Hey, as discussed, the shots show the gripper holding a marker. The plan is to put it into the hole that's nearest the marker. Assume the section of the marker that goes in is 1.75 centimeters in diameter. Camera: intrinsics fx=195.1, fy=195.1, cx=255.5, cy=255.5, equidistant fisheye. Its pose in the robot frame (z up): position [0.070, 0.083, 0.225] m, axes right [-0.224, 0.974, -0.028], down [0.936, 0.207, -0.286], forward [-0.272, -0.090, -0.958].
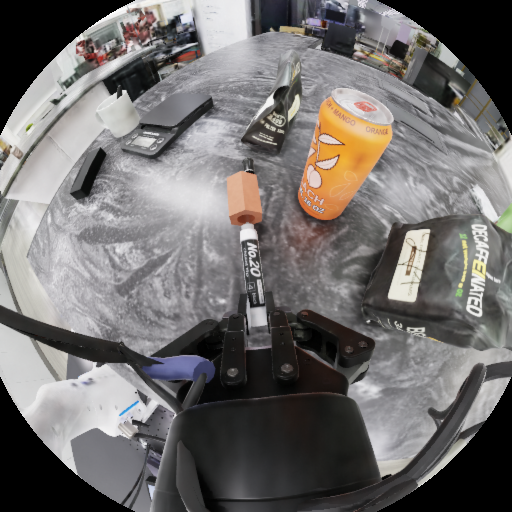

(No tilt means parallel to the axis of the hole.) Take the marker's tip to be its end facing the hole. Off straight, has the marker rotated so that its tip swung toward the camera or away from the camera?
Toward the camera
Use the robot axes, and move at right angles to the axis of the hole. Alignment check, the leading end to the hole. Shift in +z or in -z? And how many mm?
+z, 0.8 mm
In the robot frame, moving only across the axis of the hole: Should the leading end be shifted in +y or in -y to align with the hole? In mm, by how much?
-y, 0.7 mm
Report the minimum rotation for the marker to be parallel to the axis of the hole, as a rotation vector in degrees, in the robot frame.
[1, -4, 0]
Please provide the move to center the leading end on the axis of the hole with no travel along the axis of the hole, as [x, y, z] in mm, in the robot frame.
[0.2, -0.7, 0.8]
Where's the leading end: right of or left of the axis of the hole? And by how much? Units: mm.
right, 0.7 mm
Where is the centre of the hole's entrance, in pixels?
(246, 218)
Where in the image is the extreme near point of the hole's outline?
(245, 214)
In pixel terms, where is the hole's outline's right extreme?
(255, 217)
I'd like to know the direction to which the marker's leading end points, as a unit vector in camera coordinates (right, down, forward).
[-0.12, -0.97, 0.22]
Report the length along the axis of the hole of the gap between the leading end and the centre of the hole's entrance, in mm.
3.5 mm
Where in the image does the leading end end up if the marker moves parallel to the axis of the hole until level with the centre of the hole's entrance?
(246, 219)
